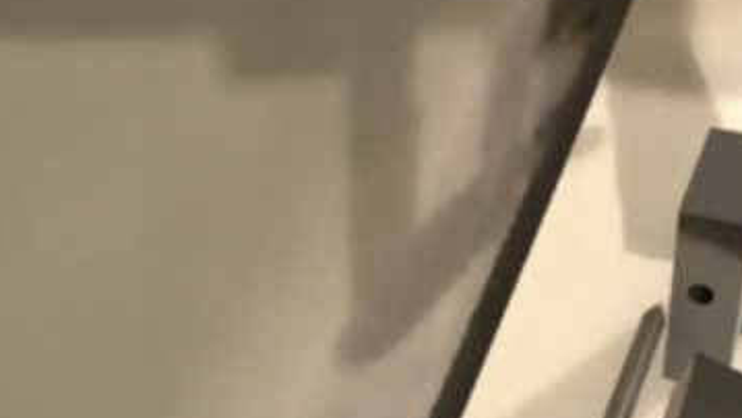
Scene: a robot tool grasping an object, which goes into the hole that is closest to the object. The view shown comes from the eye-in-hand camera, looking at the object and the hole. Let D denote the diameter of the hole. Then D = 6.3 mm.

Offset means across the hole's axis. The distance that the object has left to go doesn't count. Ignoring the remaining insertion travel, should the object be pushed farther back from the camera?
No.
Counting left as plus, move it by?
-8.3 mm
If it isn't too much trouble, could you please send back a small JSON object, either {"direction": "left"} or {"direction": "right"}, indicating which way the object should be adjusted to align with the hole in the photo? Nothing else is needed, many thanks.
{"direction": "right"}
